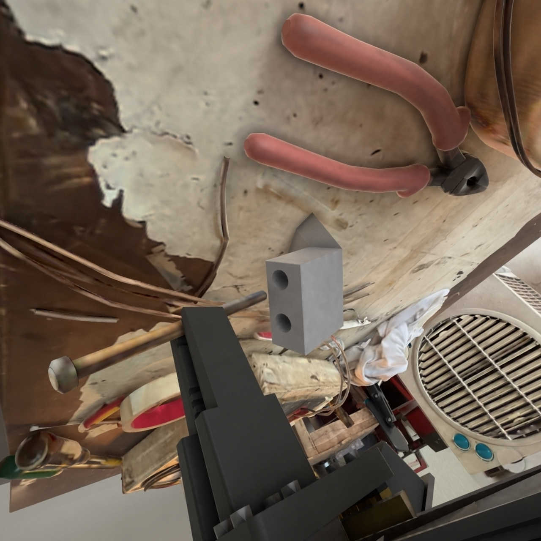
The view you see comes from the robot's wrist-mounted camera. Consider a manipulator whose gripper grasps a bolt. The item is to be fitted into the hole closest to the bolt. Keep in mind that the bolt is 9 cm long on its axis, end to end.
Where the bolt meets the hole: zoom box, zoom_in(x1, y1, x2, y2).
zoom_in(220, 240, 320, 340)
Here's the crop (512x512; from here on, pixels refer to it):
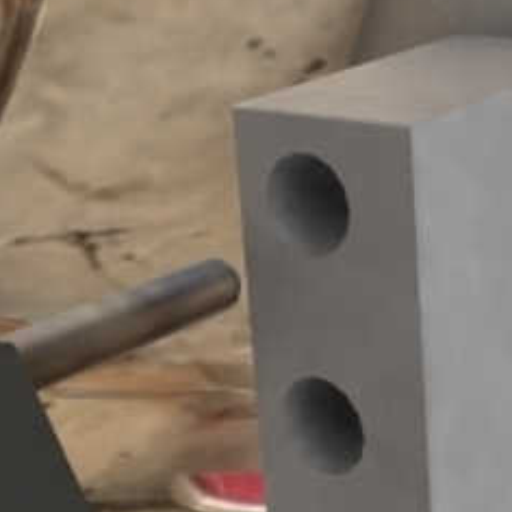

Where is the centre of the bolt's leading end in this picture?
[224, 282]

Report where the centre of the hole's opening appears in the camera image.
[306, 205]

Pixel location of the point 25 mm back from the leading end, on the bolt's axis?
[46, 353]

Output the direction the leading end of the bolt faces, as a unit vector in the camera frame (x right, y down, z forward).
[0.59, -0.17, 0.79]

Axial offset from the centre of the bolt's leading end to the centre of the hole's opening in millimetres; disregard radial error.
7.6 mm

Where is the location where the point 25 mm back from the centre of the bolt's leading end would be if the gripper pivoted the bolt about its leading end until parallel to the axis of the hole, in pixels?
[29, 368]

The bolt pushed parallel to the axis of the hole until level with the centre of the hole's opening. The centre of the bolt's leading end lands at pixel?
[274, 260]

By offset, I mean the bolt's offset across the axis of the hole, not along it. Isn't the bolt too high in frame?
No

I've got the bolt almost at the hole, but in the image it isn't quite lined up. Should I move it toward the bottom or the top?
top

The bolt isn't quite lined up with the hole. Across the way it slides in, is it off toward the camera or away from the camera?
away

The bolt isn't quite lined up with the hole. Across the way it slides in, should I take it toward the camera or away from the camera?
toward

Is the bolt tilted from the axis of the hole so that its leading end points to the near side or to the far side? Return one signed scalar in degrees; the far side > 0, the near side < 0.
6

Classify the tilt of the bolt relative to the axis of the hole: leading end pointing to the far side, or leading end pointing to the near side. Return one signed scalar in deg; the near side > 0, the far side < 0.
-6

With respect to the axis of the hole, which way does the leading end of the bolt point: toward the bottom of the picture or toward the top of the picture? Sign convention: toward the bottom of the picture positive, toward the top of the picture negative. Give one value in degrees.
1
